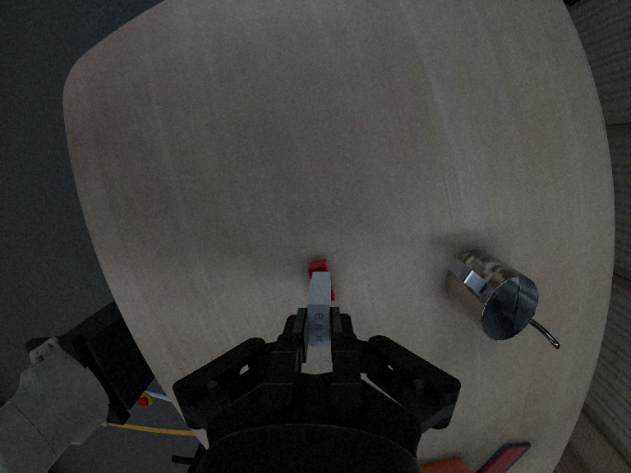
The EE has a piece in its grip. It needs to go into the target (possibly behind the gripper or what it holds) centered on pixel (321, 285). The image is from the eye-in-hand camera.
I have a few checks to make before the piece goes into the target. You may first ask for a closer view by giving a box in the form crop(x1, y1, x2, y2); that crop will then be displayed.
crop(280, 220, 400, 340)
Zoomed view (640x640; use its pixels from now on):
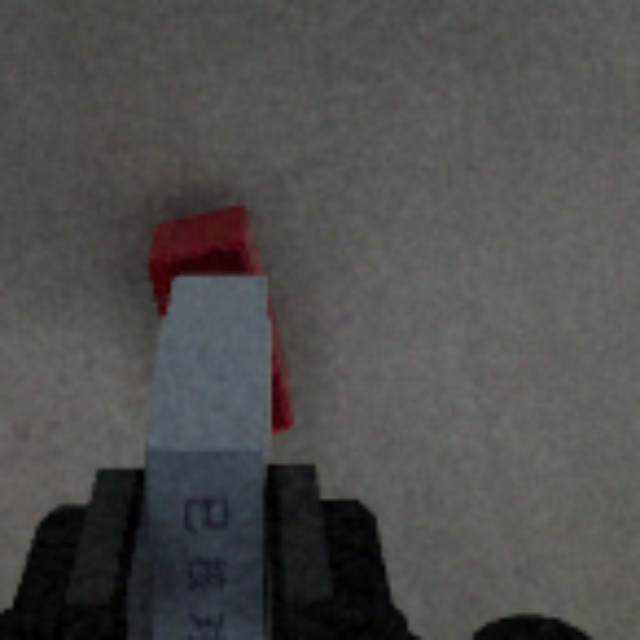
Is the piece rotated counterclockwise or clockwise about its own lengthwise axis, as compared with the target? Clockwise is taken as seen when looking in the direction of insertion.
Clockwise
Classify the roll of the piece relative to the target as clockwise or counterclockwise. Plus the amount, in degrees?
Clockwise, 13°
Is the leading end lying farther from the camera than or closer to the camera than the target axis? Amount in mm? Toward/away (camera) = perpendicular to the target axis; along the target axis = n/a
Closer, 3.3 mm
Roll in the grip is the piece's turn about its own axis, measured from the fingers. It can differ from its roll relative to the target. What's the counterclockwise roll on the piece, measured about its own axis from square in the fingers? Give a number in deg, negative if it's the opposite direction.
-1
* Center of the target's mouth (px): (221, 347)
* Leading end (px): (221, 374)
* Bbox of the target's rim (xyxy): [151, 244, 288, 444]
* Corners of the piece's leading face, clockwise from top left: (173, 275), (267, 274), (268, 469), (178, 469)
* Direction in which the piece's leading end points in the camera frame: [0.05, -0.22, 0.98]
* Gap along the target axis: 20.0 mm
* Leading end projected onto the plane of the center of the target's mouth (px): (224, 330)
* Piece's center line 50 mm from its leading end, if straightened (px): (212, 521)
